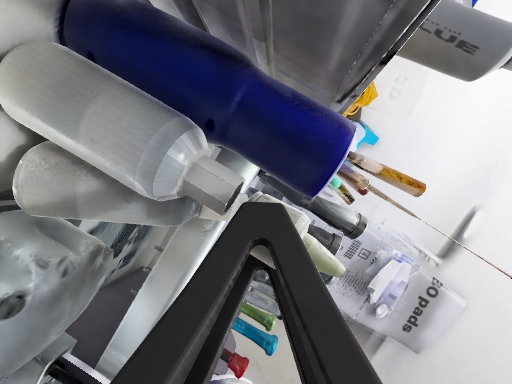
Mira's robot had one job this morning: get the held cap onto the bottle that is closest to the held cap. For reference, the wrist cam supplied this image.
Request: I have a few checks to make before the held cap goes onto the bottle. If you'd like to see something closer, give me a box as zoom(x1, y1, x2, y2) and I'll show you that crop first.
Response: zoom(210, 100, 440, 330)
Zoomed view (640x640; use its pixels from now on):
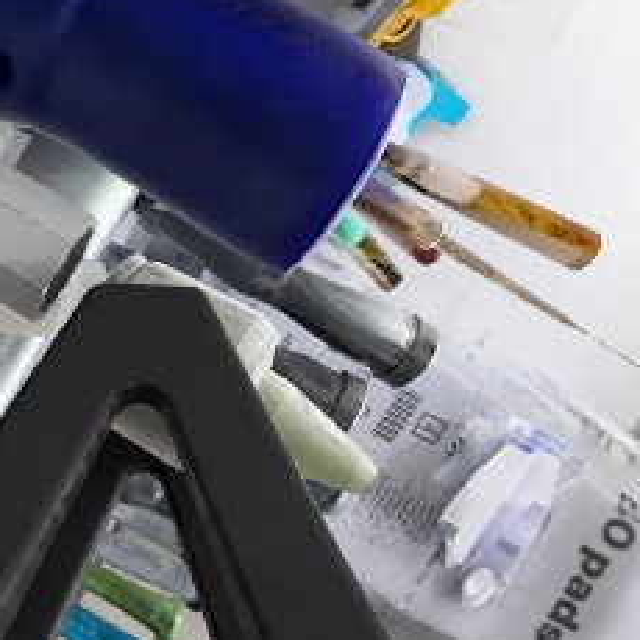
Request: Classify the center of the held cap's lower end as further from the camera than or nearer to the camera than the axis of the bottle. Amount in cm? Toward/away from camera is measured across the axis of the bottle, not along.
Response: Hard to tell from this view: somewhere between 0.50 cm nearer and 0.70 cm further. A closer look or another angle would help.
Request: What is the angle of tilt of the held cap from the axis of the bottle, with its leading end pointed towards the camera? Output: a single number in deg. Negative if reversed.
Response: -15
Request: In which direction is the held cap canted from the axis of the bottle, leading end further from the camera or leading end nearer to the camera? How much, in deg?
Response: 15° further
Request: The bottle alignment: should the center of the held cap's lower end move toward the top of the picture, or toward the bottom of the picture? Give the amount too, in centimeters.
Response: 0.40 cm up
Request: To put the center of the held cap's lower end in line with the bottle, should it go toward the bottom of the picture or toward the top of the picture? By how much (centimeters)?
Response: 0.40 cm up
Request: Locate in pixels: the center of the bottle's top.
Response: [66, 270]
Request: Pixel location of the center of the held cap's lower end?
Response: [105, 326]
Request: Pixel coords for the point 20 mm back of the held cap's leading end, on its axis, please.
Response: [232, 397]
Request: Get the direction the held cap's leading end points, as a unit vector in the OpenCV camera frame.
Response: [-0.85, -0.43, 0.31]
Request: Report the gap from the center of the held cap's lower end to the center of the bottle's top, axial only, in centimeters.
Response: 0.89
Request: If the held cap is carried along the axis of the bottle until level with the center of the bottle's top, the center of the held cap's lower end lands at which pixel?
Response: [52, 294]
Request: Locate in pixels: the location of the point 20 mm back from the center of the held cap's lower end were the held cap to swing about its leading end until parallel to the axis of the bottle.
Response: [228, 400]
